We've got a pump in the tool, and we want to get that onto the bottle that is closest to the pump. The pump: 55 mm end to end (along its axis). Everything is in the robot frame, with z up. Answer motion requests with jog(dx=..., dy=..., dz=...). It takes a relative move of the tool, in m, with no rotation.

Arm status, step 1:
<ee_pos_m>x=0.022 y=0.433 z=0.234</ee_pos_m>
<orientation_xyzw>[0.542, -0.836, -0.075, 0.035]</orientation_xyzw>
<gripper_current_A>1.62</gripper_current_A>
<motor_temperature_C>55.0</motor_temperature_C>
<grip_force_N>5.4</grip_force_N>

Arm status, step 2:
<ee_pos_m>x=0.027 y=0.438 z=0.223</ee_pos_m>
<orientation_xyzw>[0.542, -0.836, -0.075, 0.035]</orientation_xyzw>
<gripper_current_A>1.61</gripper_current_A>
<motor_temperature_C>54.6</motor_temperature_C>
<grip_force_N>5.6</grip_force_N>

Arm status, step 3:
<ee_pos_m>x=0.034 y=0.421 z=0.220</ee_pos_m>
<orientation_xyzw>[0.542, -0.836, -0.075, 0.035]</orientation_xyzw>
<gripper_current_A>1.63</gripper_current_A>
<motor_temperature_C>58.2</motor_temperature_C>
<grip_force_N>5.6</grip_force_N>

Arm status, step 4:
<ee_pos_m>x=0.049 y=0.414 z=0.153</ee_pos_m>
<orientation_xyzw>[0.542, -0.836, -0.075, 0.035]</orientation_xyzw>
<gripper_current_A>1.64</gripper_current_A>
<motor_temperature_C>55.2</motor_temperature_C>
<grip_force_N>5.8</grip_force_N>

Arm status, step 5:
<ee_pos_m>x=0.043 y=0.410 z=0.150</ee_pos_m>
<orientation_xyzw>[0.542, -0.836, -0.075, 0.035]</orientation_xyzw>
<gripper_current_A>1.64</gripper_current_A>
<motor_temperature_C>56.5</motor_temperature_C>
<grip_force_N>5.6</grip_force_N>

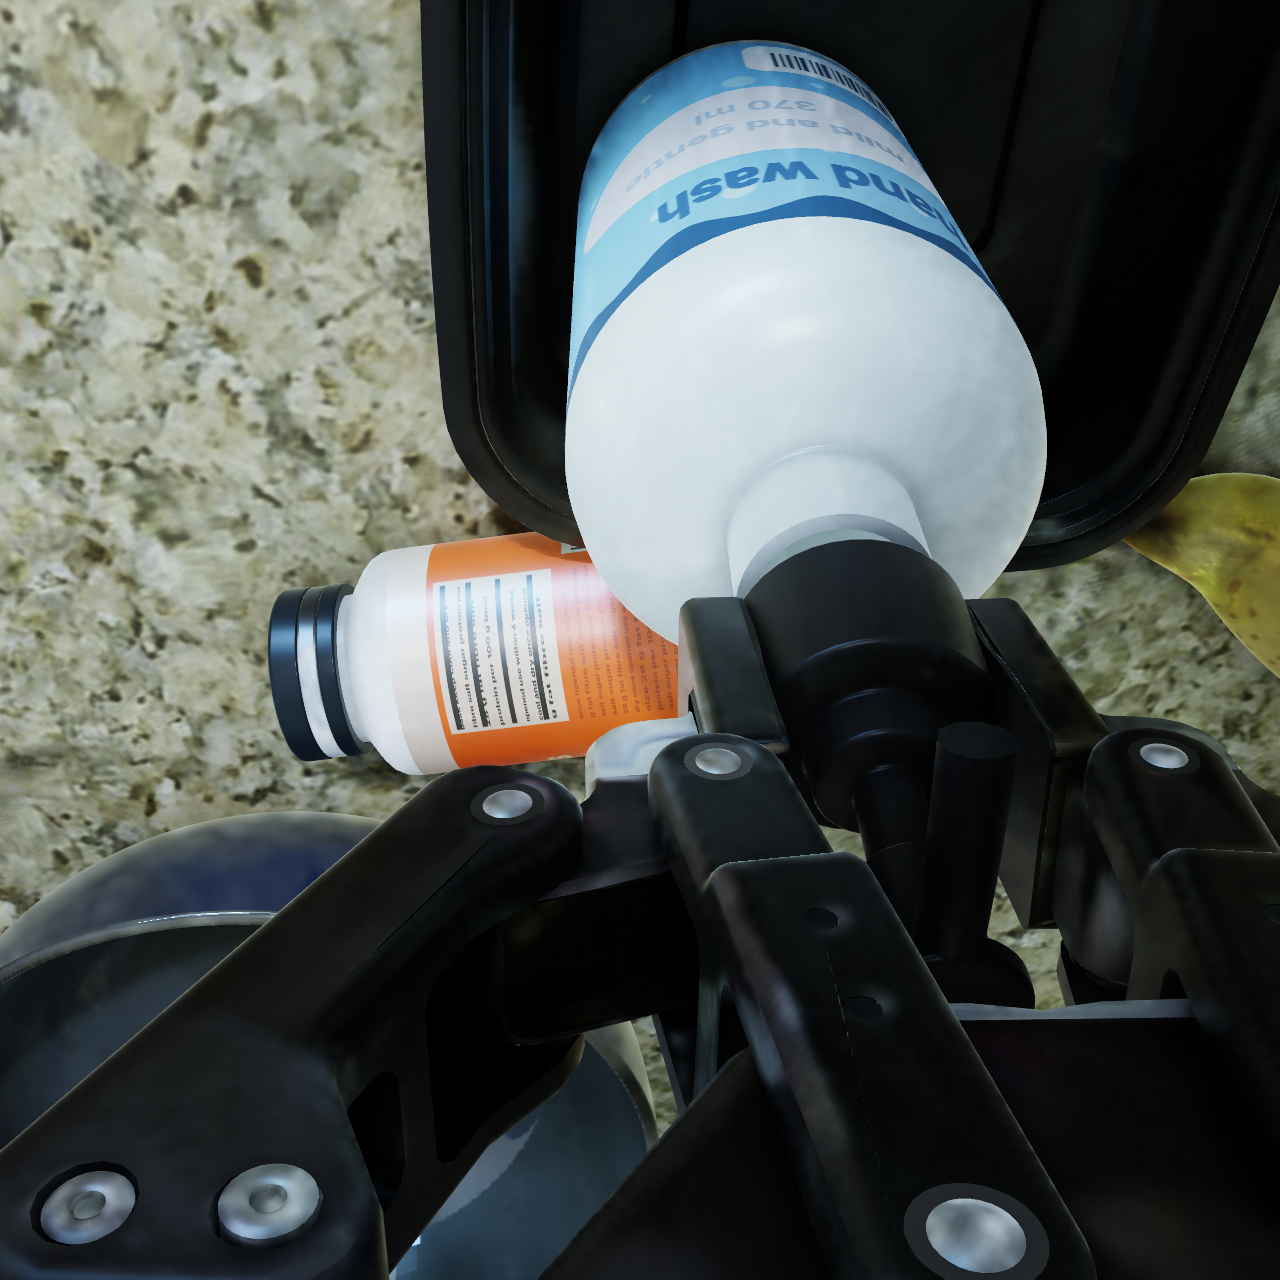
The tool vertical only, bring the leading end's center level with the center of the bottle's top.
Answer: jog(dx=0.000, dy=0.000, dz=-0.003)
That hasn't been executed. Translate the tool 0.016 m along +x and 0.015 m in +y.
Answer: jog(dx=0.016, dy=0.015, dz=0.000)
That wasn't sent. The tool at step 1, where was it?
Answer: x=0.022 y=0.433 z=0.234
